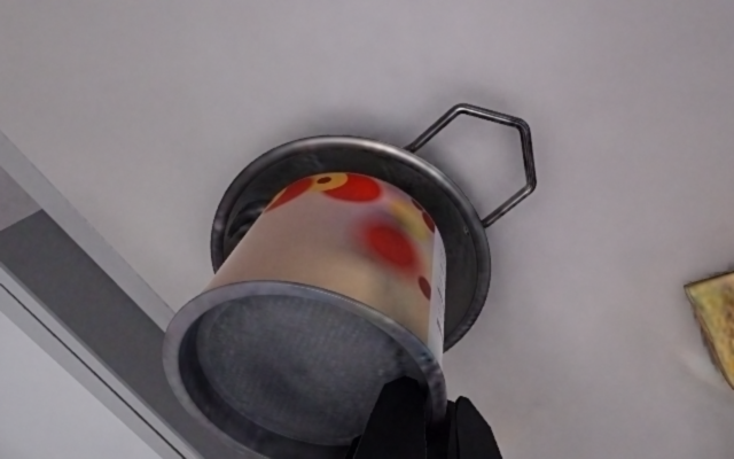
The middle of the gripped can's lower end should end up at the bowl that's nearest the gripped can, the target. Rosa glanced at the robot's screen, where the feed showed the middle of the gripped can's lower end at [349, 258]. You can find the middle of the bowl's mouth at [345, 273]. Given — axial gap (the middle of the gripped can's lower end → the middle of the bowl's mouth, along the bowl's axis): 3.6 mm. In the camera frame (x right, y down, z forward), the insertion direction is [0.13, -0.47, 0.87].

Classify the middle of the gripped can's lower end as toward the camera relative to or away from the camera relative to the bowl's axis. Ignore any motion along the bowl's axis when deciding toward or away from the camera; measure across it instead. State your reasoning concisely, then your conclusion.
Leading end at [349, 258], bowl at [345, 273]
Gap along the axis ≈ 3.6 mm
Pushed straight in, it lands at [351, 252]
Its miss has a component of 21.7 px toward the camera
Scale that way ≈ 2.39 px/mm
Offset = 21.7 / 2.39 = 9.1 mm
Answer: toward

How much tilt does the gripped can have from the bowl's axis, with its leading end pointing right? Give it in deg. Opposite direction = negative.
1

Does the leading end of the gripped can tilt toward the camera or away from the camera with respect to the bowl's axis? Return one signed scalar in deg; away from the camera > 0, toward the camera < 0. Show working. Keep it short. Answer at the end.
If it were straight, the gripped can would be seen about 34° from end-on
It's seen about 38° from end-on
Its rear end leans 38 - 34 = 4° away from the camera, so its leading end points toward the camera
Answer: -4
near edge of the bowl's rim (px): [382, 155]
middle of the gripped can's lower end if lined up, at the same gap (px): [343, 279]
